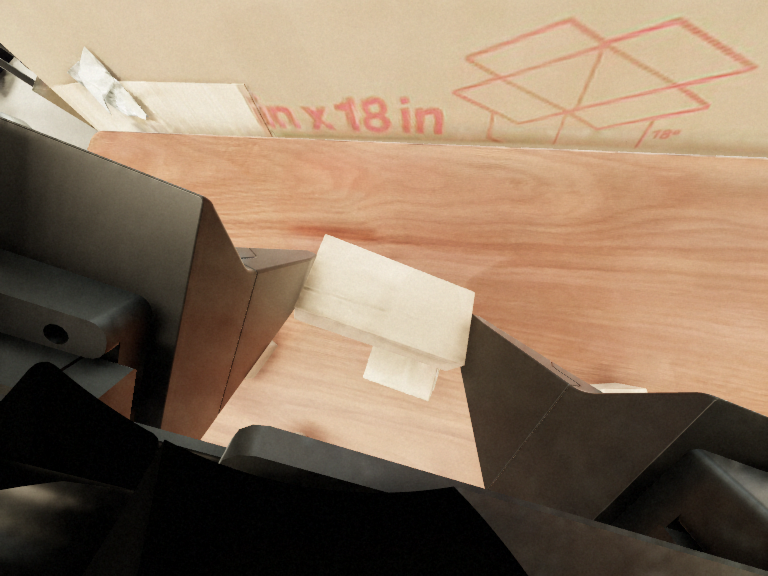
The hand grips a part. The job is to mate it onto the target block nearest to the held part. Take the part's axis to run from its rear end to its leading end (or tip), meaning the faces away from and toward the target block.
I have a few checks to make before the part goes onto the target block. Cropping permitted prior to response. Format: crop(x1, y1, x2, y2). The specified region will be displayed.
crop(290, 210, 520, 440)
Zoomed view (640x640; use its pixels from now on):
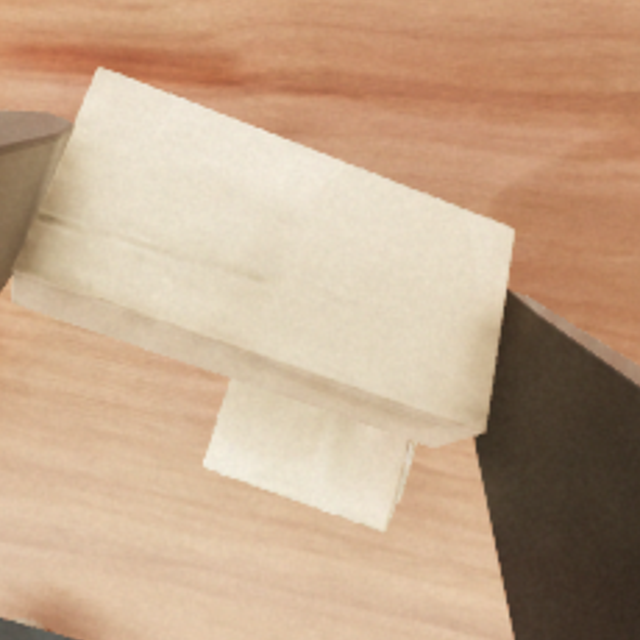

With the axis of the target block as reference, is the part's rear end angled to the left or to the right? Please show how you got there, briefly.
Leading end at (258, 280)
10 mm back along its center line: (280, 257)
If it were straight, that would be at (242, 272)
The difference has a component of 35.2 px to the right
At about 7.57 px/mm, that's 35.2 / 7.57 = 4.6 mm
Its rear end leans asin(4.6 / 10) = 27° that way, so its leading end points to the left
Answer: Right

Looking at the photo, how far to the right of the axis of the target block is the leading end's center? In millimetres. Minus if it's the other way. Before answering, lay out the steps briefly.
Leading end at (258, 280), target block at (317, 405)
Gap along the axis ≈ 16.8 mm
Pushed straight on, it lands at (280, 292)
Its miss has a component of 35.7 px to the left
Scale that way ≈ 6.32 px/mm
Offset = 35.7 / 6.32 = 5.6 mm
Answer: -5.6

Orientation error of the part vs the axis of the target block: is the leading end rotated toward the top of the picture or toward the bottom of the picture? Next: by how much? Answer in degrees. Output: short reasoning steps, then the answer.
Leading end at (258, 280)
10 mm back along its center line: (280, 257)
If it were straight, that would be at (242, 272)
The difference has a component of 14.8 px toward the top of the picture
At about 7.68 px/mm, that's 14.8 / 7.68 = 1.9 mm
Its rear end leans asin(1.9 / 10) = 11° that way, so its leading end points toward the bottom of the picture
Answer: 11° down

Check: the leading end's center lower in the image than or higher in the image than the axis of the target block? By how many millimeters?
17.6 mm higher

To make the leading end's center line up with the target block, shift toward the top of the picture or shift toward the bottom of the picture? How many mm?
17.6 mm down
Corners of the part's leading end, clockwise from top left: (88, 117), (466, 261), (434, 449), (10, 303)
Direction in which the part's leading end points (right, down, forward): [-0.28, 0.36, 0.89]
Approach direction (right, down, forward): [0.21, 0.18, 0.96]
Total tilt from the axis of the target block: 30°
